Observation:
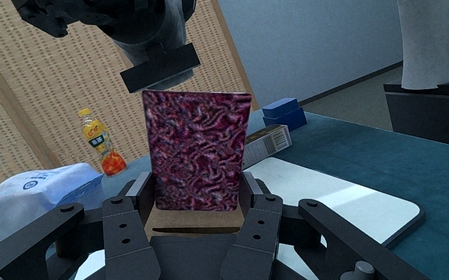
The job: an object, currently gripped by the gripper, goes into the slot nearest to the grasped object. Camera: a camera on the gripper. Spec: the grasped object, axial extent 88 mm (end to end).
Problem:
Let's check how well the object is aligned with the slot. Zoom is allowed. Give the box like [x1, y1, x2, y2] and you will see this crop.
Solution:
[80, 10, 350, 280]
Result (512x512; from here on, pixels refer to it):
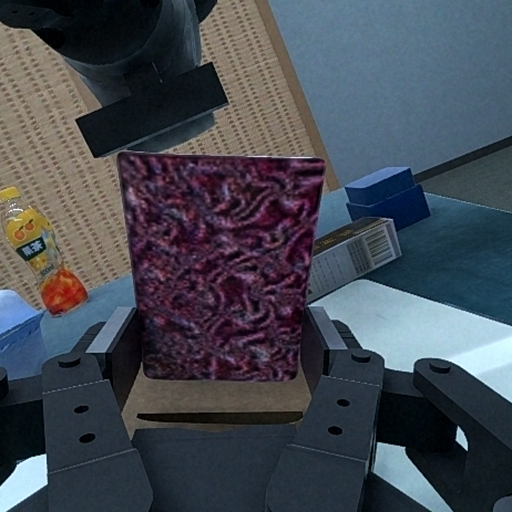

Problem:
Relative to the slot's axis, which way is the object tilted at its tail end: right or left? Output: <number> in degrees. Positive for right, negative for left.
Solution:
0

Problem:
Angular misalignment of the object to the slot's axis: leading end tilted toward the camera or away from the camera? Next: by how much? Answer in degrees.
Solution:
8 degrees away

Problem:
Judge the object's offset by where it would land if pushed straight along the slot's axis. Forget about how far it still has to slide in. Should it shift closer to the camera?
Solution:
Yes

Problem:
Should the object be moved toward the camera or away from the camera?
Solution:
toward the camera
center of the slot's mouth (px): (220, 419)
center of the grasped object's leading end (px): (221, 380)
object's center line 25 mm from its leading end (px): (222, 329)
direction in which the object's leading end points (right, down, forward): [-0.07, 0.85, 0.53]
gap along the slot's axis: 10.4 mm
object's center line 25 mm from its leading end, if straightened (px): (221, 323)
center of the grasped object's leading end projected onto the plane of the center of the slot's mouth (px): (221, 401)
